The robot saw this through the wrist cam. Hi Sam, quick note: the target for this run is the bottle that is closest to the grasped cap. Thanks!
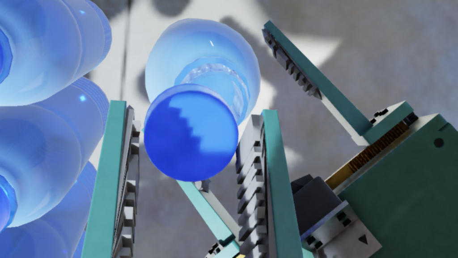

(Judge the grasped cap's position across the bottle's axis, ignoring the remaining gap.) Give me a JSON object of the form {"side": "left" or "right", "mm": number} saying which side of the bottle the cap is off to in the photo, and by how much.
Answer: {"side": "left", "mm": 9.9}
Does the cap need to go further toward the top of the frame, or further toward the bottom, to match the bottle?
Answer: Further toward the top
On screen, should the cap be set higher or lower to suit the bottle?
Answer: higher
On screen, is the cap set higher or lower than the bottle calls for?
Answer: lower
